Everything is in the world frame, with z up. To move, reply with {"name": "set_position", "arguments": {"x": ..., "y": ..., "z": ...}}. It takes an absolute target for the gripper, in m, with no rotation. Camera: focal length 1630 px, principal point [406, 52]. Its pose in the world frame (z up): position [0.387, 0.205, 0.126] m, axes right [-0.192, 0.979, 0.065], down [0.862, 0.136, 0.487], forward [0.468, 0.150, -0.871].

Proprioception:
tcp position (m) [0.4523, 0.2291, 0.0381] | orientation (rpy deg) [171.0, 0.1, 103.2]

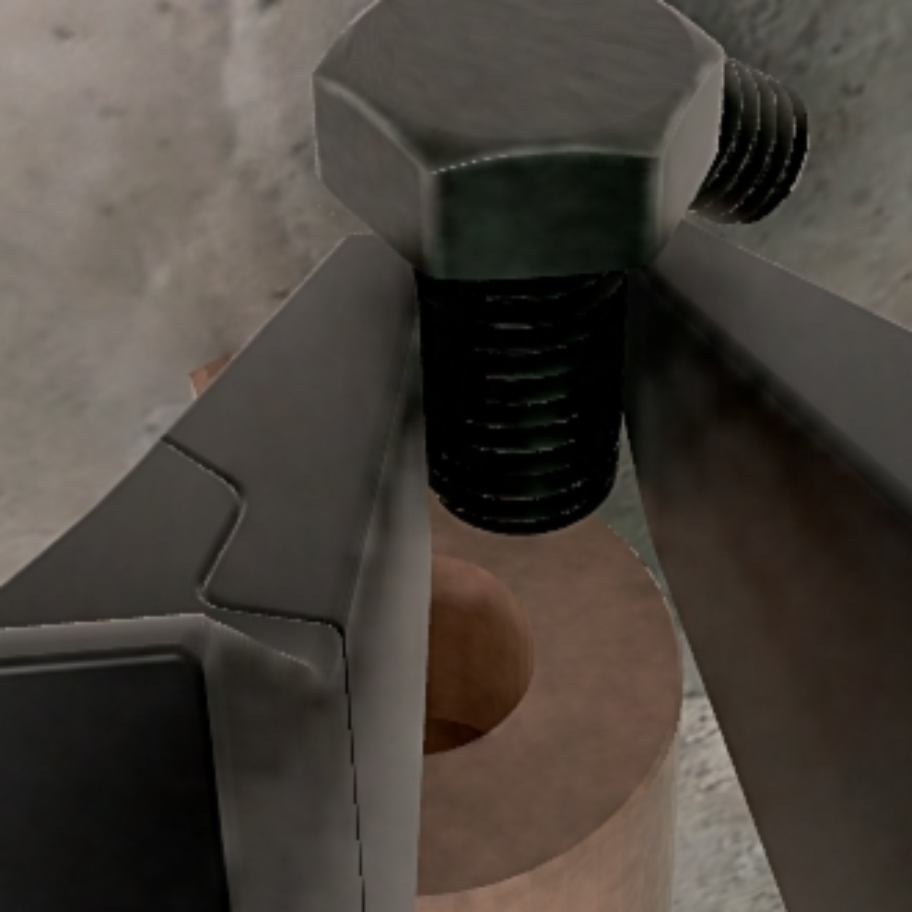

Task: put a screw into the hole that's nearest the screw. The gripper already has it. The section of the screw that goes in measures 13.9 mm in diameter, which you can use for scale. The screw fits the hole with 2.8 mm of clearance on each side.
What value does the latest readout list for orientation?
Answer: [171.0, 0.1, 103.2]
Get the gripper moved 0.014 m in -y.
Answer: {"name": "set_position", "arguments": {"x": 0.4523, "y": 0.2151, "z": 0.0381}}
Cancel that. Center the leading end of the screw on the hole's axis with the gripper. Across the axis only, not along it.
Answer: {"name": "set_position", "arguments": {"x": 0.4543, "y": 0.2210, "z": 0.0335}}
